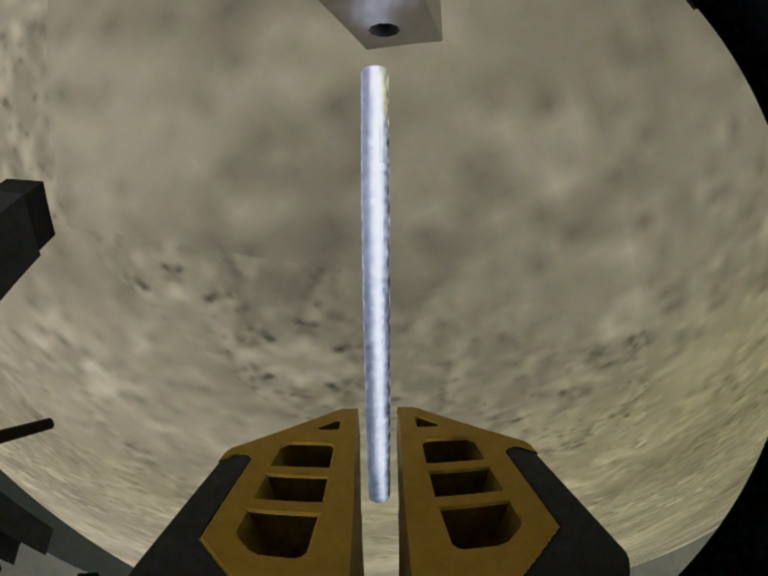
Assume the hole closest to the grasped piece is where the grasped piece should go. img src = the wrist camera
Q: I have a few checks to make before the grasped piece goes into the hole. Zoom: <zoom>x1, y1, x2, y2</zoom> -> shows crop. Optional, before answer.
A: <zoom>260, 0, 500, 240</zoom>
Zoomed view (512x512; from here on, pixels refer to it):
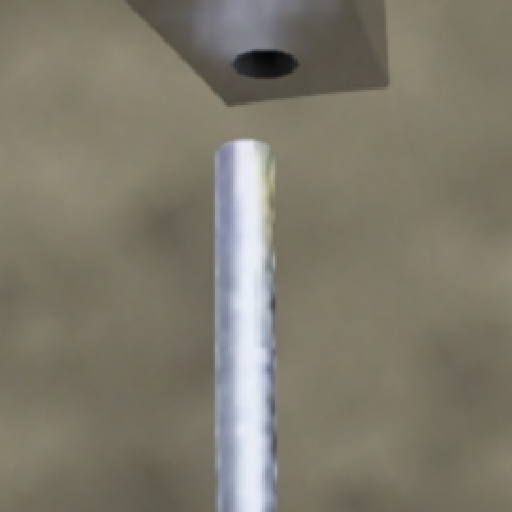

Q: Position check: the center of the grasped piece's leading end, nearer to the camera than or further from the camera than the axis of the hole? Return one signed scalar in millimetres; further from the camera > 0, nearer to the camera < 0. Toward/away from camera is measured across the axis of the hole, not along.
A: 3.9

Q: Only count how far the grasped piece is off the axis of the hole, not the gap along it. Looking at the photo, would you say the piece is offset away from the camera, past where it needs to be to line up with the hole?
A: Yes
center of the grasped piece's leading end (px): (244,148)
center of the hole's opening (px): (265,64)
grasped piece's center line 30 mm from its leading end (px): (246,421)
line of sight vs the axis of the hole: 62°
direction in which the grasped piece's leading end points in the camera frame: [-0.01, -0.98, -0.20]
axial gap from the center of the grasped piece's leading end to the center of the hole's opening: 8.4 mm
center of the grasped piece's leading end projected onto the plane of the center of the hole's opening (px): (244,80)
